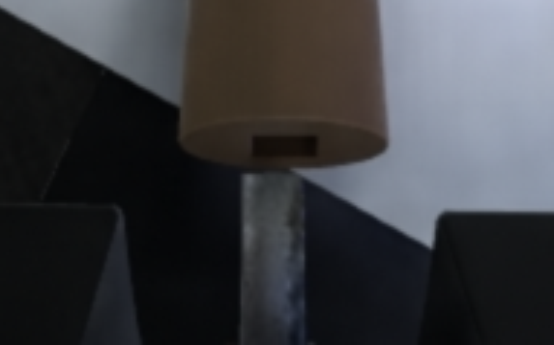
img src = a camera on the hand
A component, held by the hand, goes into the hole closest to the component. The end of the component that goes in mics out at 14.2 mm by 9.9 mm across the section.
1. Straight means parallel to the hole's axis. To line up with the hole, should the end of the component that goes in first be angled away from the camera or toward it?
away
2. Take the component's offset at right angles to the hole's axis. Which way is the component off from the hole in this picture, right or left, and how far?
Left, 2.2 mm
